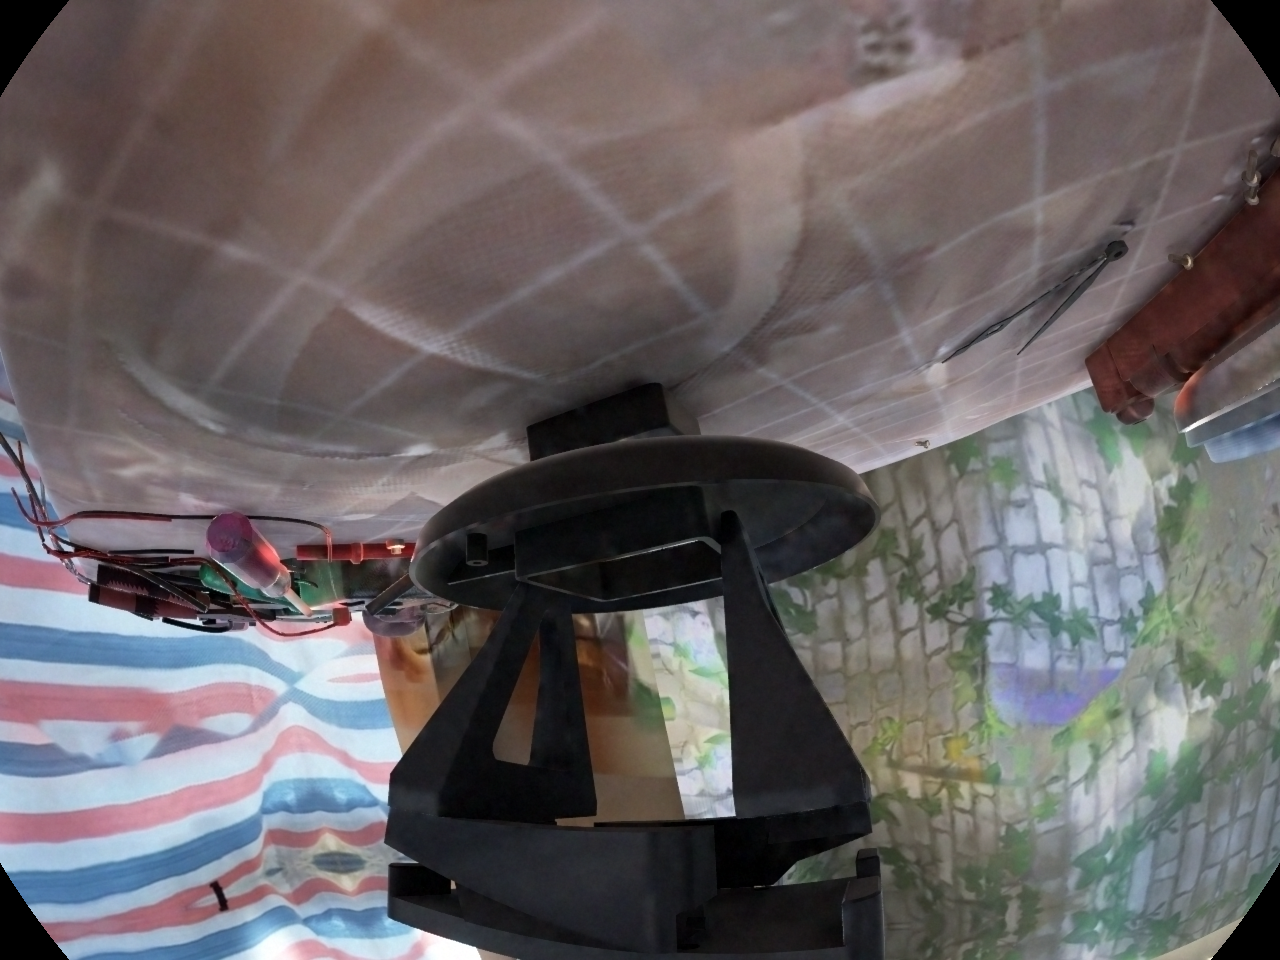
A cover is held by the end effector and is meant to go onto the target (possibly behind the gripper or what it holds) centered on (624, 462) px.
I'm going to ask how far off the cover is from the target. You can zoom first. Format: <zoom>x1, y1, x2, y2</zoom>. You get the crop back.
<zoom>440, 210, 990, 760</zoom>
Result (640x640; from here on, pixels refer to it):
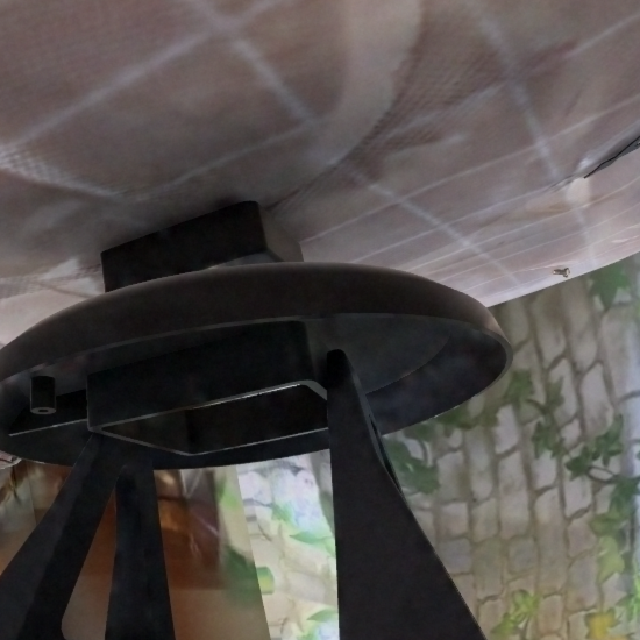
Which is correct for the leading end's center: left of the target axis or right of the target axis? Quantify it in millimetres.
0.6 mm left
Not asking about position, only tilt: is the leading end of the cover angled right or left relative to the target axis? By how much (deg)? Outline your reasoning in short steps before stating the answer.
Leading end at x=227, y=372
10 mm back along its center line: x=232, y=411
If it were straight, that would be at x=235, y=412
The difference has a component of 2.7 px left
At about 4.1 px/mm, that's 2.7 / 4.1 = 0.7 mm
Its back end leans asin(0.7 / 10) = 4° that way, so its leading end points right
=> 4° right
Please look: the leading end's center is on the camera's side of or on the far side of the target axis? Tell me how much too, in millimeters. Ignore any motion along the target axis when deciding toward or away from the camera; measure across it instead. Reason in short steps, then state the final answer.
Leading end at x=227, y=372, target at x=214, y=293
Gap along the axis ≈ 24.5 mm
Pushed straight on, it lands at x=209, y=280
Its miss has a component of 14.0 px towards the camera
Scale that way ≈ 1.06 px/mm
Offset = 14.0 / 1.06 = 13.2 mm
=> 13.2 mm to the camera's side
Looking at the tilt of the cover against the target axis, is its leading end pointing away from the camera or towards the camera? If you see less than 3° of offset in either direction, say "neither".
Away
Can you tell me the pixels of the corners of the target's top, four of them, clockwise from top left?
x=99, y=301, x=265, y=247, x=313, y=286, x=178, y=325
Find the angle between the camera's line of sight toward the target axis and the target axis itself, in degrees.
74
